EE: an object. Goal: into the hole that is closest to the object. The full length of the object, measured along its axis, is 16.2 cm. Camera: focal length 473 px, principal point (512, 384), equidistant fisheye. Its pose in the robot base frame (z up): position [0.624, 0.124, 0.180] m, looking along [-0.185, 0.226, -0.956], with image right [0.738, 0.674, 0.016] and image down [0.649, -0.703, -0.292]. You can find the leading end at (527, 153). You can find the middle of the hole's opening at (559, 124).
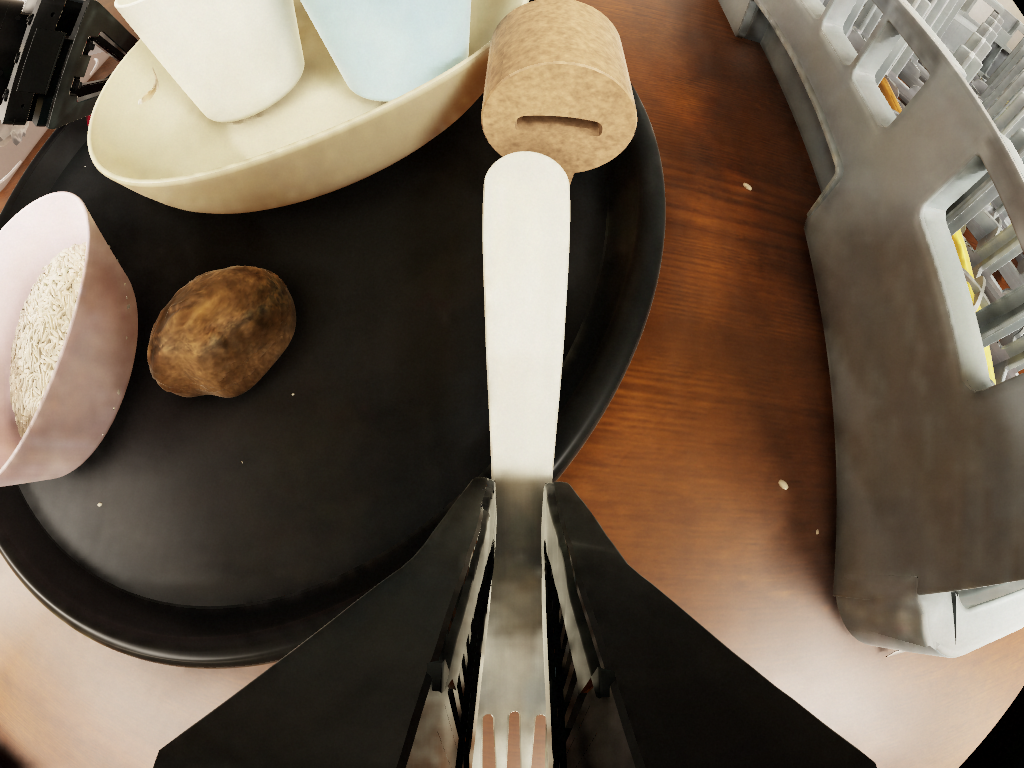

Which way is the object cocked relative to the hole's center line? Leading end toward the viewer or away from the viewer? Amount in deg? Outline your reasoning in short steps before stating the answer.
If it were straight, the object would be seen about 45° from end-on
It's seen about 51° from end-on
Its rear end leans 51 - 45 = 6° away from the viewer, so its leading end points toward the viewer
=> Toward, 6°
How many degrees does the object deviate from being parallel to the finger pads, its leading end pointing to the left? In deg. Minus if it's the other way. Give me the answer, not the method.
1
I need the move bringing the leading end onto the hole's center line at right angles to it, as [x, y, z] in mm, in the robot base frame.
[6.3, 5.3, 5.5]
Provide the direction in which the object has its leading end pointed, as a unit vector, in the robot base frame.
[-0.65, 0.75, 0.10]
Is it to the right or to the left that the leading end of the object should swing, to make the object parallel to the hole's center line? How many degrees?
0°
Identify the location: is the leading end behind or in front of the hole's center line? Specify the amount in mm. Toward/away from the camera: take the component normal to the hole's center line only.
Behind, 4.9 mm
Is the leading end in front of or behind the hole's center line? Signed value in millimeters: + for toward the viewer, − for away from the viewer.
-4.9
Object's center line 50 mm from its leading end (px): (524, 327)
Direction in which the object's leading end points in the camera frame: [0.03, -0.98, 0.19]
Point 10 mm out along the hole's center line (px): (560, 149)
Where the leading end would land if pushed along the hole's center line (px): (527, 137)
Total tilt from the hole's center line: 6°
